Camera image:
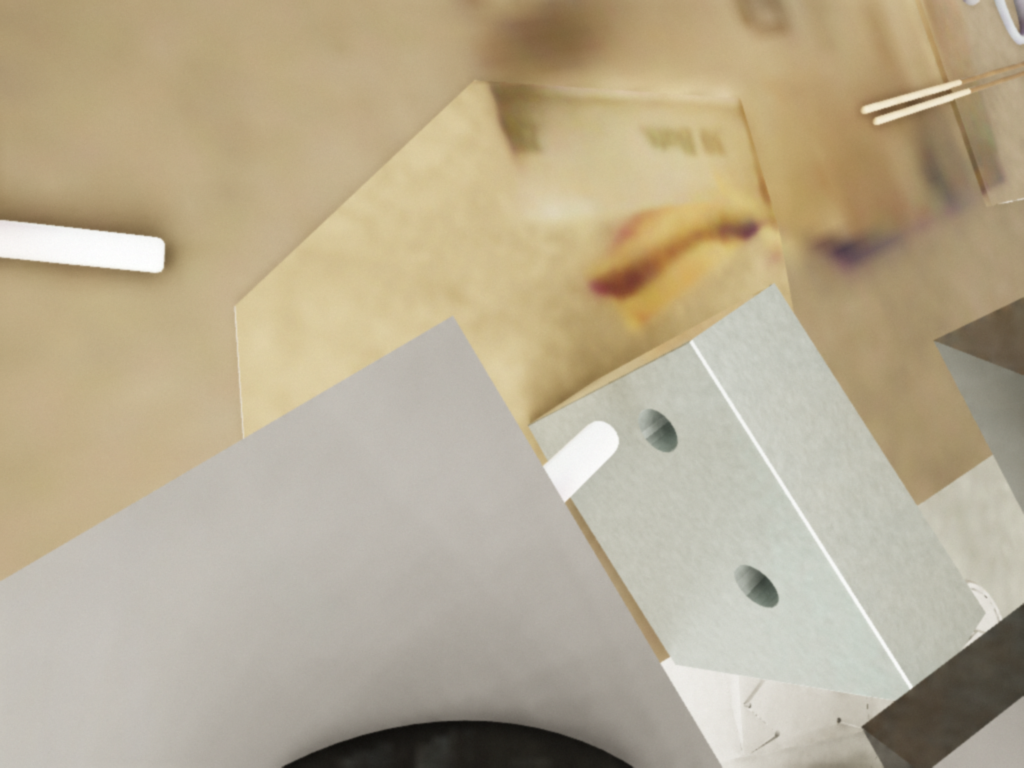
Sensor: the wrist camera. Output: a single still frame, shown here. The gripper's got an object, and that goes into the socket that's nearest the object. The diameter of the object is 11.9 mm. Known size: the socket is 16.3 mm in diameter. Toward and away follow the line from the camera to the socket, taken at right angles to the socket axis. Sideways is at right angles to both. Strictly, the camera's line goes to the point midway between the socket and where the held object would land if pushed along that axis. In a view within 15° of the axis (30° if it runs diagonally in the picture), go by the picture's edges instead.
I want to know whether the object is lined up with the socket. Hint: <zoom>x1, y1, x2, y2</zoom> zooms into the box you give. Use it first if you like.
<zoom>490, 270, 740, 520</zoom>
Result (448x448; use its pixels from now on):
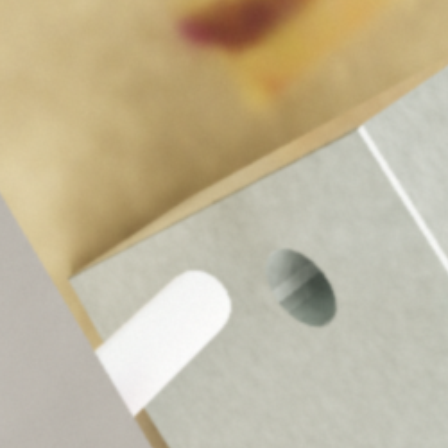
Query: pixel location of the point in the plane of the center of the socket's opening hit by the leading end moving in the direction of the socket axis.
(267, 251)
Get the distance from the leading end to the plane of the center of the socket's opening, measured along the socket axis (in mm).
16.8 mm
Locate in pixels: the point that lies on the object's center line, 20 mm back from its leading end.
(145, 353)
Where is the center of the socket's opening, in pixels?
(300, 288)
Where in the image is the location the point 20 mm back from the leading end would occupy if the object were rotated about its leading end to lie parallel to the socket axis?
(125, 354)
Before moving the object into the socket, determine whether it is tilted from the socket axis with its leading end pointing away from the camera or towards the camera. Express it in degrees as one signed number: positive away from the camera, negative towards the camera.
14.0
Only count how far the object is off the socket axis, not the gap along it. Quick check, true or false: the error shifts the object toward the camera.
False
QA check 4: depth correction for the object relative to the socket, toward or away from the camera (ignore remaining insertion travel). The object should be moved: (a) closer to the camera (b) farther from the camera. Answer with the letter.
a
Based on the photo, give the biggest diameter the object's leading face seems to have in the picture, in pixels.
64 px
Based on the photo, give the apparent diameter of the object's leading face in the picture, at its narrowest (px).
46 px
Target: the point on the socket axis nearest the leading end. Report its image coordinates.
(238, 335)
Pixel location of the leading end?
(205, 296)
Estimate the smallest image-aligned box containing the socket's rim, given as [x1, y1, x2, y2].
[265, 248, 336, 327]
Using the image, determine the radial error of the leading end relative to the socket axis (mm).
9.0 mm
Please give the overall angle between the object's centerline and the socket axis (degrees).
15.1°
